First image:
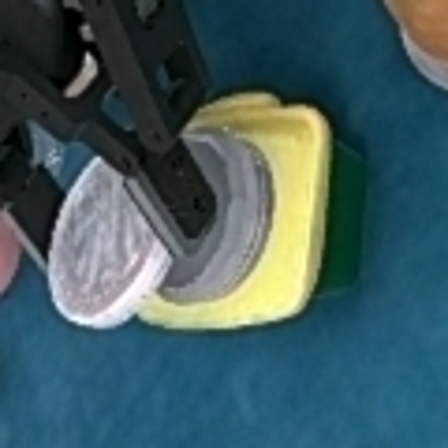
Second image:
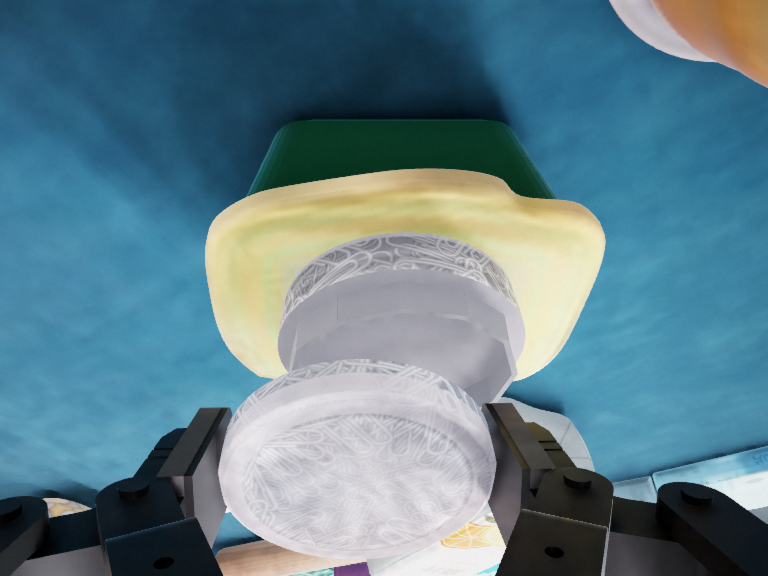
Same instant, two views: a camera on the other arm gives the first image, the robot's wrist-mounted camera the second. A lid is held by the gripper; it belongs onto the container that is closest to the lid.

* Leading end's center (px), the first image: (123, 235)
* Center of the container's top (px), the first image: (176, 213)
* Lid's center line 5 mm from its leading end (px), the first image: (113, 231)
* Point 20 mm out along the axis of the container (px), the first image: (137, 208)
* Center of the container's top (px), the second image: (403, 379)
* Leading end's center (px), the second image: (358, 453)
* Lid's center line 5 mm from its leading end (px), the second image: (358, 471)
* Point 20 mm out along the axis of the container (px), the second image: (407, 456)
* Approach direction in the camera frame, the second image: [-0.03, -0.77, 0.64]
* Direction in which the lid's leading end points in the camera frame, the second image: [-0.04, -0.61, 0.79]
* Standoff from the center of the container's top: 16 mm
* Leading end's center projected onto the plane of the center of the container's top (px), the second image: (358, 394)
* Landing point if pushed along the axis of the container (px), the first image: (154, 237)

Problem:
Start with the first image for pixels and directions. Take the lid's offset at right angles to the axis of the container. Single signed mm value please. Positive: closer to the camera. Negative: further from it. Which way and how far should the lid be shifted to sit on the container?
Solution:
10

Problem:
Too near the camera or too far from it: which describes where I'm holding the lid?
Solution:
Too far from it.

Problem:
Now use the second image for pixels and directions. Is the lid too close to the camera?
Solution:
No.

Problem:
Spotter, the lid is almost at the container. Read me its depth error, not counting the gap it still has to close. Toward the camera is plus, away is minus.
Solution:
-7 mm
